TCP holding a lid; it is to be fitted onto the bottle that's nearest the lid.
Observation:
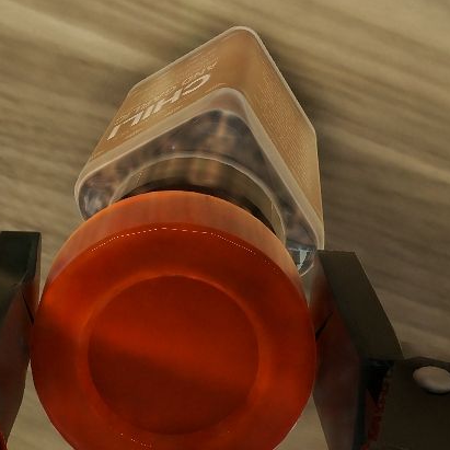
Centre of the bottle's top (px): (186, 268)
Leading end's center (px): (173, 317)
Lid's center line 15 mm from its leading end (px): (172, 357)
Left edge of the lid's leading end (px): (43, 289)
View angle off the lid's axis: 24°
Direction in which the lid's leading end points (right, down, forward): [0.04, -0.22, 0.97]
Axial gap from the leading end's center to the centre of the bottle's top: 23 mm
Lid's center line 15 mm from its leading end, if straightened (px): (161, 365)
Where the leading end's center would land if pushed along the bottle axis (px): (186, 259)
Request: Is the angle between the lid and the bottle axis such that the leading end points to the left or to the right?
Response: Left
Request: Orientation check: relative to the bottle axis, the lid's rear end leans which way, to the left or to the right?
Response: Right
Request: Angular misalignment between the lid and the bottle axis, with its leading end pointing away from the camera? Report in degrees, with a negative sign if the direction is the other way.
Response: 6
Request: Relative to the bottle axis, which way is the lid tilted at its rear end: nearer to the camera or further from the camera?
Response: Nearer
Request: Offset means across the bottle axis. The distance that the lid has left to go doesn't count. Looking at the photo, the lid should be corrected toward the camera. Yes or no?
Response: No
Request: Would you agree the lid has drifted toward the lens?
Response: Yes
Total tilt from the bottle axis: 8°
